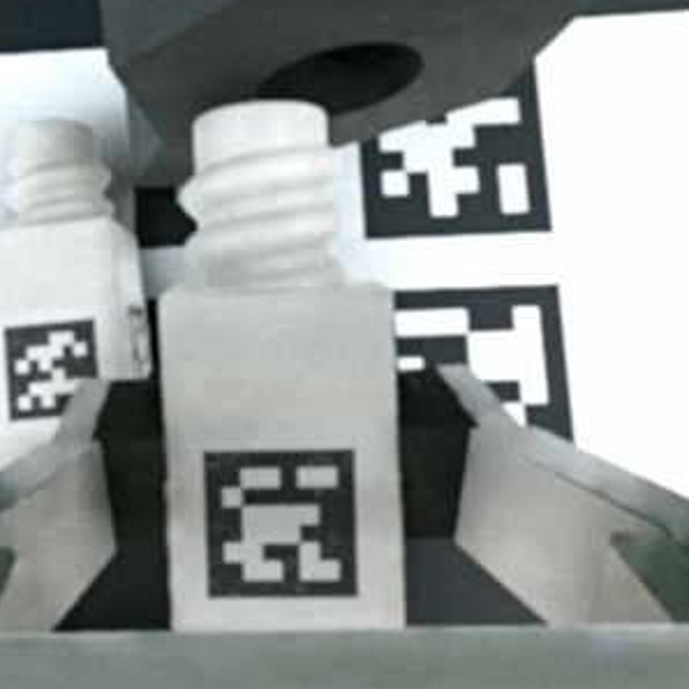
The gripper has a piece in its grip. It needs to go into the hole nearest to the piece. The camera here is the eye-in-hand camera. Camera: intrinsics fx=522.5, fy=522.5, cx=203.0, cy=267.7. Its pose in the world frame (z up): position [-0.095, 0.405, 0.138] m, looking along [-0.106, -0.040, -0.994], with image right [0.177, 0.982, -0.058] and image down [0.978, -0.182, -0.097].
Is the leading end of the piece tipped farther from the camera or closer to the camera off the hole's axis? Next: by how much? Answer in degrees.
7° closer
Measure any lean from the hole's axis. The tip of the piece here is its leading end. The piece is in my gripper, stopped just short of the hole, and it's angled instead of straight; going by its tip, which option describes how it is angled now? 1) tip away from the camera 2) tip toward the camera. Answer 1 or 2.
2
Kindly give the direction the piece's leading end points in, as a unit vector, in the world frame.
[-0.98, 0.14, 0.13]
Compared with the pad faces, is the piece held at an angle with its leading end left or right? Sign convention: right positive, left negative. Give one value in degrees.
0
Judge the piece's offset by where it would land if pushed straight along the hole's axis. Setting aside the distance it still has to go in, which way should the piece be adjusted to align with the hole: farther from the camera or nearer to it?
Farther
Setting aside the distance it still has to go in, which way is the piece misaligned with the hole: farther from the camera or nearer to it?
Nearer
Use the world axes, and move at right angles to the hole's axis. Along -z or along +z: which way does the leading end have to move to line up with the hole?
-z
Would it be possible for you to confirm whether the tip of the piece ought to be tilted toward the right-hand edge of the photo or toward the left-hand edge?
It ought to be tilted toward the left-hand edge.
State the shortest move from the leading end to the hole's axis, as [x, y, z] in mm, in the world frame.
[0.8, 12.6, -1.5]
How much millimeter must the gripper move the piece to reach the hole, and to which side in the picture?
12.2 mm to the right
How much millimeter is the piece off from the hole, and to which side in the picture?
12.2 mm to the left
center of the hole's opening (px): [335, 87]
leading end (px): [258, 119]
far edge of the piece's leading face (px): [265, 132]
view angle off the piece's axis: 76°
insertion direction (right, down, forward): [-0.12, -0.99, 0.10]
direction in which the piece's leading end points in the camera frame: [-0.05, -1.00, -0.03]
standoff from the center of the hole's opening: 4.0 mm
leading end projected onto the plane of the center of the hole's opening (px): [255, 94]
